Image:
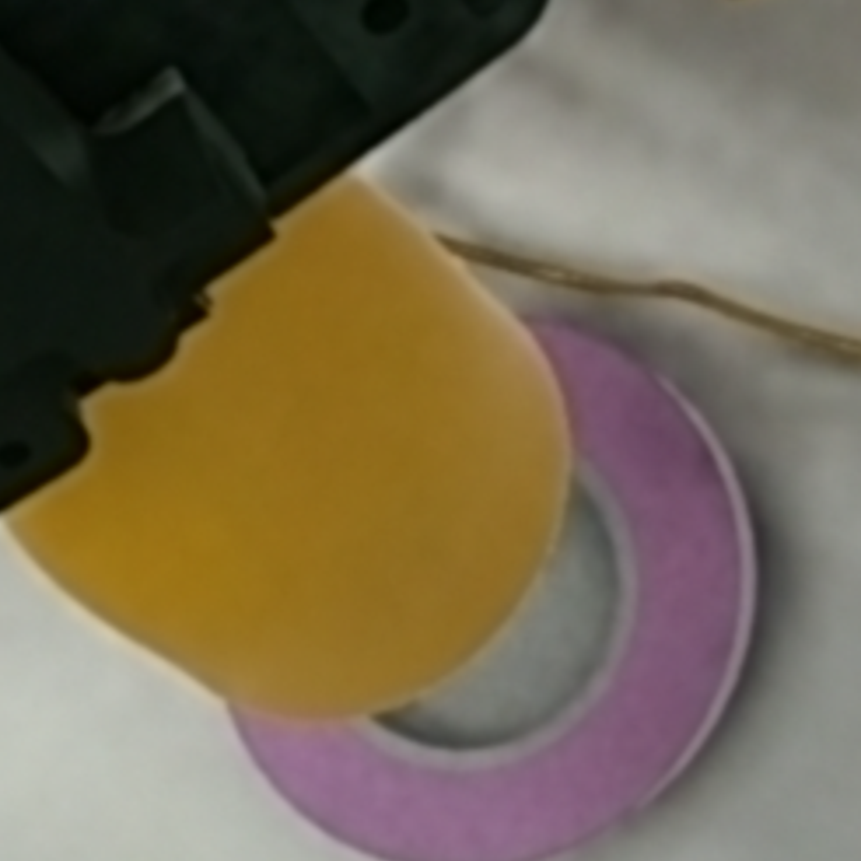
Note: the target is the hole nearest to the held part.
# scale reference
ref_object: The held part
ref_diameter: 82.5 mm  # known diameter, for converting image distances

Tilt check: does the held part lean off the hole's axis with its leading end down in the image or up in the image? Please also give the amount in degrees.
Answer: 16 deg down

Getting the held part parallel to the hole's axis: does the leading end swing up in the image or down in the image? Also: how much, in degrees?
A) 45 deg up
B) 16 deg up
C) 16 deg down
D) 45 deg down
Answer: B

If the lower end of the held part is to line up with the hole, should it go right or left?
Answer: left

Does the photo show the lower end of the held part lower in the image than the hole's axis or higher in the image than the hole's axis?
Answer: higher
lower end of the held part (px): (343, 489)
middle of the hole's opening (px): (465, 593)
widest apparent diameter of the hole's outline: 319 px
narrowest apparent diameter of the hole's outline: 294 px
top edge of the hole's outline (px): (451, 438)
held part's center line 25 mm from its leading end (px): (283, 440)
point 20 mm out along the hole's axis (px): (445, 593)
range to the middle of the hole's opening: 46.9 cm

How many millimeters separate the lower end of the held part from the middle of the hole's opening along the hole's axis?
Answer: Unclear when looking along the axis: roughly 153 to 200 mm. A side view would settle it.
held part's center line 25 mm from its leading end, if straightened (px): (293, 480)
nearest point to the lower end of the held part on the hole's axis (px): (222, 592)
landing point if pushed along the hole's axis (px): (547, 522)
